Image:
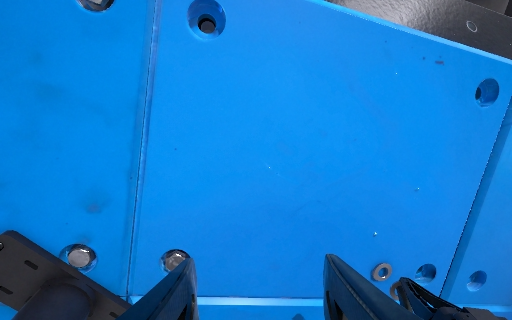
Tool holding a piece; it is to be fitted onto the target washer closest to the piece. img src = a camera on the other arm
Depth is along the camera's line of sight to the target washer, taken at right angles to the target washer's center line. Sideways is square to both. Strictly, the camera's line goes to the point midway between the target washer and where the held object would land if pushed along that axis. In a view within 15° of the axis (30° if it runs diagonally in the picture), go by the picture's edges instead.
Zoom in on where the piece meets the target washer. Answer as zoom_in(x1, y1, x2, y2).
zoom_in(340, 220, 440, 320)
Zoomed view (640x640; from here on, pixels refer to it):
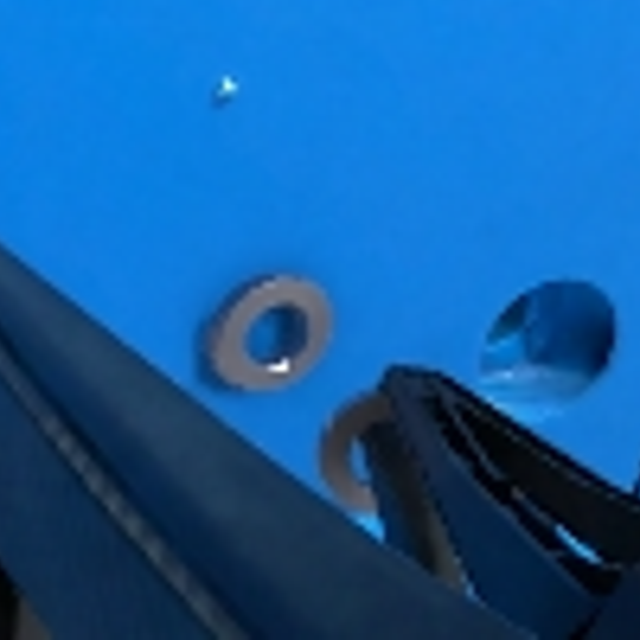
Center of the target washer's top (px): [278, 336]
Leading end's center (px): [383, 447]
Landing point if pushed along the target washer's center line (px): [276, 344]
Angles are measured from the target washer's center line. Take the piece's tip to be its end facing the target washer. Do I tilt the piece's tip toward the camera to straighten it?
Yes.
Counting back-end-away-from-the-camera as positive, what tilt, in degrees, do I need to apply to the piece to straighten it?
10 degrees
